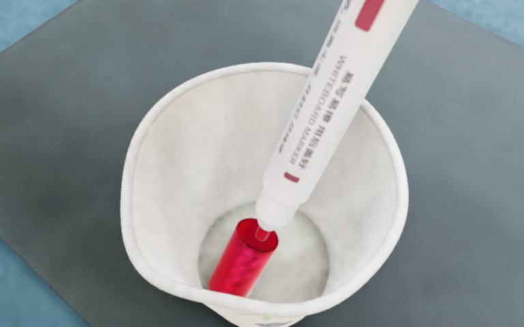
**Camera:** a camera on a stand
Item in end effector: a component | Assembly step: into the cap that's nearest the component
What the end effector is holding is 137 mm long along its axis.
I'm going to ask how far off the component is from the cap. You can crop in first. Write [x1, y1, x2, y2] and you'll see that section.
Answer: [170, 157, 340, 327]
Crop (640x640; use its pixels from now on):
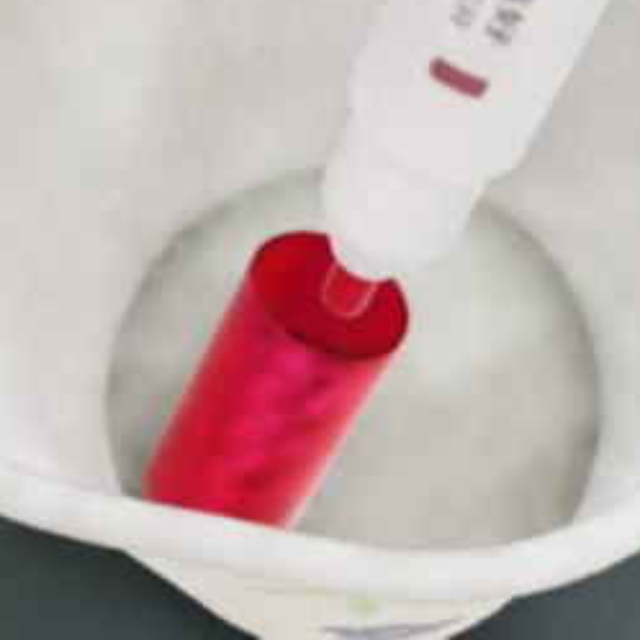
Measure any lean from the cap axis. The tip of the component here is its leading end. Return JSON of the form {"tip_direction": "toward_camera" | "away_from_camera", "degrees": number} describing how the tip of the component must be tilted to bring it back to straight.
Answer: {"tip_direction": "toward_camera", "degrees": 6}
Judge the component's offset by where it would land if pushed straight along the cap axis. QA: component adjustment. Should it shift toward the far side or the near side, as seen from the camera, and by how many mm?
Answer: Far side, 6.0 mm
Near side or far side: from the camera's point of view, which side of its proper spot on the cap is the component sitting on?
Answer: Near side
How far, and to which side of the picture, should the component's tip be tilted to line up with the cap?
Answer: 2° to the left
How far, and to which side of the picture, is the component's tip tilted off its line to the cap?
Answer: 2° to the right
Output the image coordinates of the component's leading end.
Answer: (340, 304)
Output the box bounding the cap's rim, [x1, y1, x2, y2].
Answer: [260, 237, 400, 350]
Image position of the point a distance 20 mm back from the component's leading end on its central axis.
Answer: (419, 148)
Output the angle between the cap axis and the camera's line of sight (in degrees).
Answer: 49
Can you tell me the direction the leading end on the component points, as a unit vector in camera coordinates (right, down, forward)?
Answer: [-0.32, 0.72, 0.61]
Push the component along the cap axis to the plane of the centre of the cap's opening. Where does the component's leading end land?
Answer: (321, 337)
